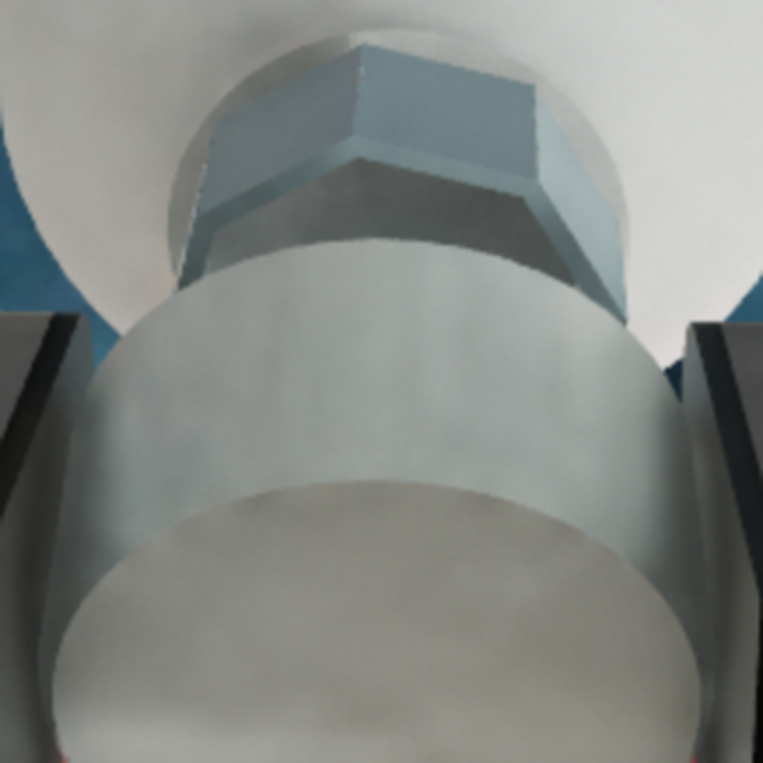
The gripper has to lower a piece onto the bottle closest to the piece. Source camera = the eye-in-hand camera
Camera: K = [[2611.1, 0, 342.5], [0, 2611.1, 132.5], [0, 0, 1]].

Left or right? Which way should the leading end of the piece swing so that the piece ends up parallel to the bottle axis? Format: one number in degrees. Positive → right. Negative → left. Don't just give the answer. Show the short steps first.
Leading end at (380, 479)
10 mm back along its center line: (378, 608)
If it were straight, that would be at (373, 582)
The difference has a component of 6.9 px right
At about 18.31 px/mm, that's 6.9 / 18.31 = 0.4 mm
Its back end leans asin(0.4 / 10) = 2° that way, so its leading end points left
So: 2
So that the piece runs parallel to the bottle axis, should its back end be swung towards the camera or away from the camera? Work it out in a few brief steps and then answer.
If it were straight, the piece would be seen about 34° from end-on
It's seen about 45° from end-on
Its back end leans 45 - 34 = 11° away from the camera, so its leading end points towards the camera
So: Towards
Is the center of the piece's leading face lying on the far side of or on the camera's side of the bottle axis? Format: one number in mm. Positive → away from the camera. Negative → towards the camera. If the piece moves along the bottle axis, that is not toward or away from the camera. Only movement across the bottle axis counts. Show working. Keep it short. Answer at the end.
Leading end at (380, 479), bottle at (390, 347)
Gap along the axis ≈ 17.7 mm
Pushed straight on, it lands at (390, 324)
Its miss has a component of 23.4 px towards the camera
Scale that way ≈ 13.45 px/mm
Offset = 23.4 / 13.45 = 1.7 mm
So: -1.7
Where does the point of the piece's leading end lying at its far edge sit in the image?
(363, 687)
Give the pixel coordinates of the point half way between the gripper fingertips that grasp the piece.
(384, 508)
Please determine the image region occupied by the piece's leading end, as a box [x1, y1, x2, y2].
[69, 240, 691, 686]
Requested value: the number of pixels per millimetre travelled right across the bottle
15.6
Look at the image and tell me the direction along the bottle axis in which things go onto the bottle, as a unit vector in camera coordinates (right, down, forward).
[0.05, -0.44, 0.90]
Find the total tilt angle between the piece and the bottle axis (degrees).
11°
